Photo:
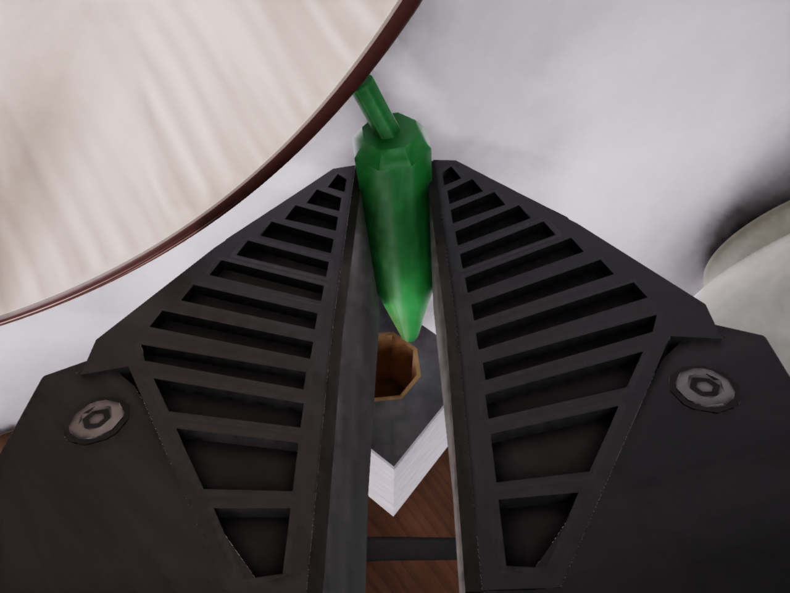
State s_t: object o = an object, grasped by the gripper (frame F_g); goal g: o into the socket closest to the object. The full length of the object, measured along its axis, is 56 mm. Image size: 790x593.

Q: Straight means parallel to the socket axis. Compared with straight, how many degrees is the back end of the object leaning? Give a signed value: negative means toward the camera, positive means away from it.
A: +6.0°
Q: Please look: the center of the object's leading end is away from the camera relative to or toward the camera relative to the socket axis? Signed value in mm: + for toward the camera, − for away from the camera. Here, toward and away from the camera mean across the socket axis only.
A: -4.3
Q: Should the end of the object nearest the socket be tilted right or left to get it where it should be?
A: left
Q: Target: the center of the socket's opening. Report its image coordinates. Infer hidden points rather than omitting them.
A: [382, 365]
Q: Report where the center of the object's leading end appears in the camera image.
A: [409, 336]
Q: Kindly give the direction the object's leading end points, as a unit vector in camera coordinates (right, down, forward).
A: [0.07, 0.60, 0.80]
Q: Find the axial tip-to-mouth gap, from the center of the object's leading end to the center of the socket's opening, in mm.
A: 3.9
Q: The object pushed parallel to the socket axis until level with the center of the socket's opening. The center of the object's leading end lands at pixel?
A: [409, 345]
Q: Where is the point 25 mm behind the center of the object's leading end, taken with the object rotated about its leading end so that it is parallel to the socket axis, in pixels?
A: [414, 261]
